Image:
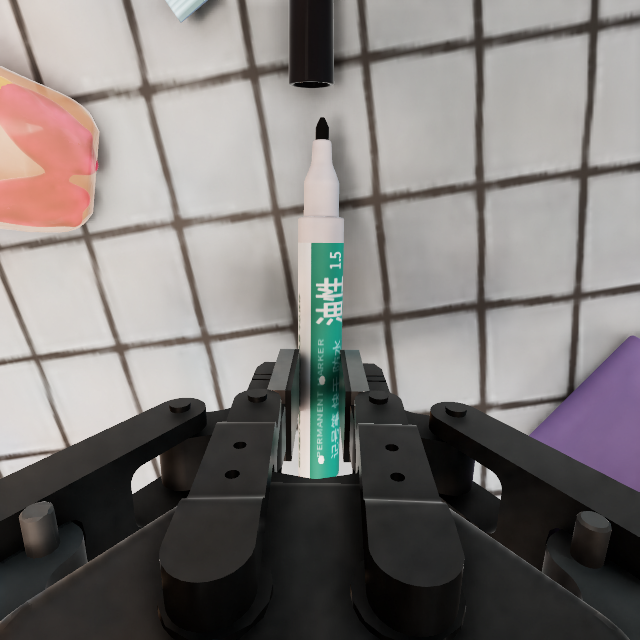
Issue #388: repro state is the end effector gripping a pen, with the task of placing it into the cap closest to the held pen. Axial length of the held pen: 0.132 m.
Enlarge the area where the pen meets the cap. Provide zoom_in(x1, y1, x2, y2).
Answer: zoom_in(270, 10, 470, 210)
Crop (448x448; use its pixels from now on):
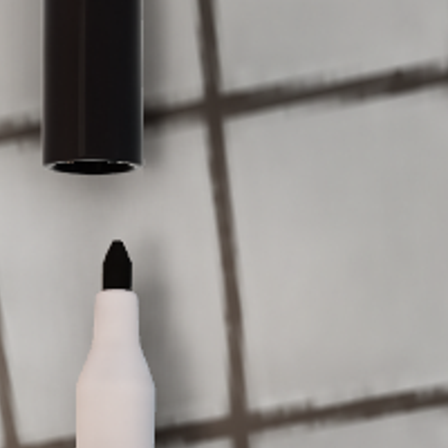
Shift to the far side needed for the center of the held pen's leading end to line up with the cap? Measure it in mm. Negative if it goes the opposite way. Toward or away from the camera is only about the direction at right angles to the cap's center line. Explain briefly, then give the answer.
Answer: Leading end at [117, 241], cap at [92, 168]
Gap along the axis ≈ 10.7 mm
Pushed straight in, it lands at [117, 157]
Its miss has a component of 10.6 px to the near side
Scale that way ≈ 1.1 px/mm
Offset = 10.6 / 1.1 = 9.6 mm
So: 9.6
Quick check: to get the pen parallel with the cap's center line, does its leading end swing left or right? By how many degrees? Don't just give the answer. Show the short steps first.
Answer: Leading end at [117, 241]
20 mm back along its center line: [115, 386]
If it were straight, that would be at [116, 387]
The difference has a component of 1.3 px left
At about 6.74 px/mm, that's 1.3 / 6.74 = 0.2 mm
Its back end leans asin(0.2 / 20) = 1° that way, so its leading end points right
So: left, 1 deg
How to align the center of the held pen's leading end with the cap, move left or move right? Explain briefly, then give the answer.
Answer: Leading end at [117, 241], cap at [92, 168]
Gap along the axis ≈ 10.7 mm
Pushed straight in, it lands at [117, 157]
Its miss has a component of 24.6 px right
Scale that way ≈ 6.94 px/mm
Offset = 24.6 / 6.94 = 3.5 mm
So: left
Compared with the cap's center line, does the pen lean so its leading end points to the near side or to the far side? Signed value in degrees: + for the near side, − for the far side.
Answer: -10
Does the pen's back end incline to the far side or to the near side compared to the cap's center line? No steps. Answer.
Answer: near side
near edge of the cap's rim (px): [92, 161]
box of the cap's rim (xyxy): [53, 161, 132, 174]
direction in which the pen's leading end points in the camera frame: [0.01, -0.99, -0.17]
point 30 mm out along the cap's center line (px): [93, 379]
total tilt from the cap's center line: 10 deg
